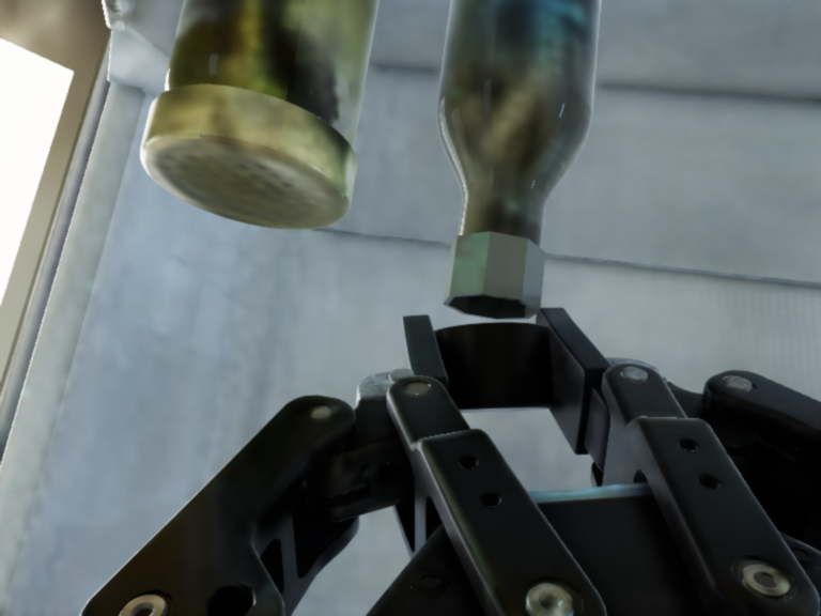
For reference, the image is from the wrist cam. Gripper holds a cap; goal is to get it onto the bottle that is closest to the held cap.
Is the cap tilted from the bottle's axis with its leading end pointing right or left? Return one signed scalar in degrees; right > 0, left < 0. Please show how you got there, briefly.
Leading end at [488, 331]
20 mm back along its center line: [492, 410]
If it were straight, that would be at [479, 409]
The difference has a component of 13.2 px right
At about 4.05 px/mm, that's 13.2 / 4.05 = 3.3 mm
Its back end leans asin(3.3 / 20) = 9° that way, so its leading end points left
=> -9
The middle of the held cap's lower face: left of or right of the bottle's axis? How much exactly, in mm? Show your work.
Leading end at [488, 331], bottle at [490, 308]
Gap along the axis ≈ 7.1 mm
Pushed straight on, it lands at [491, 304]
Its miss has a component of 0.4 px right
Scale that way ≈ 3.87 px/mm
Offset = 0.4 / 3.87 = 0.1 mm
=> 0.1 mm right
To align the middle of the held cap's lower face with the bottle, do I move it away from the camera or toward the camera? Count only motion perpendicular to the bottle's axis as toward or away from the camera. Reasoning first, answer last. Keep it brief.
Leading end at [488, 331], bottle at [490, 308]
Gap along the axis ≈ 7.1 mm
Pushed straight on, it lands at [491, 304]
Its miss has a component of 3.4 px toward the camera
Scale that way ≈ 0.96 px/mm
Offset = 3.4 / 0.96 = 3.5 mm
=> Away
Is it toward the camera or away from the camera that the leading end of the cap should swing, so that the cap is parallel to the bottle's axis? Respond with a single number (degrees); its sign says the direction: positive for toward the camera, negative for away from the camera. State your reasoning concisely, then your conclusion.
If it were straight, the cap would be seen about 78° from end-on
It's seen about 82° from end-on
Its back end leans 82 - 78 = 4° away from the camera, so its leading end points toward the camera
=> -4
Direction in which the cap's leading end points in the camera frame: [-0.04, -0.98, 0.18]
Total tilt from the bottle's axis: 10°
